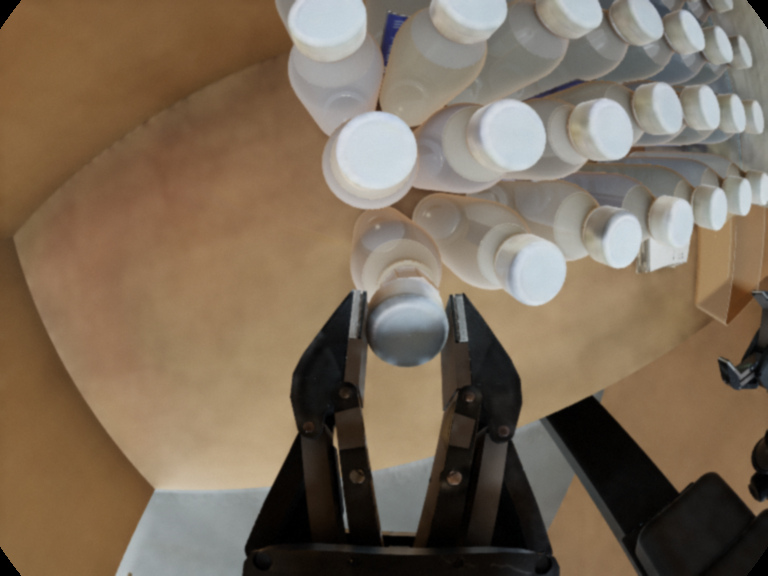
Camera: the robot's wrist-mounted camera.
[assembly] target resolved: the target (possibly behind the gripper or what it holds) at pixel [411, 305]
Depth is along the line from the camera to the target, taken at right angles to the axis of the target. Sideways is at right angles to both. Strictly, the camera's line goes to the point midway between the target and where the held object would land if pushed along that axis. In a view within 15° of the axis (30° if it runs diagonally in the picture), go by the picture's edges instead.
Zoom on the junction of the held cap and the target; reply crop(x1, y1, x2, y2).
crop(330, 220, 470, 360)
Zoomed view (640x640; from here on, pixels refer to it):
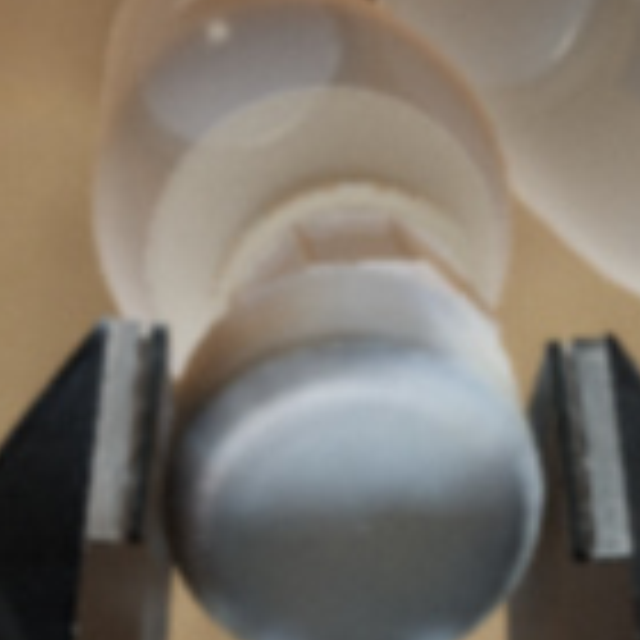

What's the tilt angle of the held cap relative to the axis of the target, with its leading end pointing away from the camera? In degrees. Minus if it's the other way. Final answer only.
-1

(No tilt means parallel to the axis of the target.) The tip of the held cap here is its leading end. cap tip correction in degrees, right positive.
-6

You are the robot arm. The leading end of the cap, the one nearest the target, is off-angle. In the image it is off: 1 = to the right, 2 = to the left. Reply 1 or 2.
1

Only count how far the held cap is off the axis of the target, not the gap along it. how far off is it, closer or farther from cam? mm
farther, 1 mm

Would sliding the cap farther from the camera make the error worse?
Yes

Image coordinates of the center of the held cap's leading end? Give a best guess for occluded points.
[346, 428]

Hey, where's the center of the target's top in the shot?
[371, 388]

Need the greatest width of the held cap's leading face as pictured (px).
351

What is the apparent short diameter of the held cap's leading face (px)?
313

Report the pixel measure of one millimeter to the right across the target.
10.5

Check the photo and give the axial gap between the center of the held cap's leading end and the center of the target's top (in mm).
5

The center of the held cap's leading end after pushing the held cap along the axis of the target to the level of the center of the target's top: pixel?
[339, 410]

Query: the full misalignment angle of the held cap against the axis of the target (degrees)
6

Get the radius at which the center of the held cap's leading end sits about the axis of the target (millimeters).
4
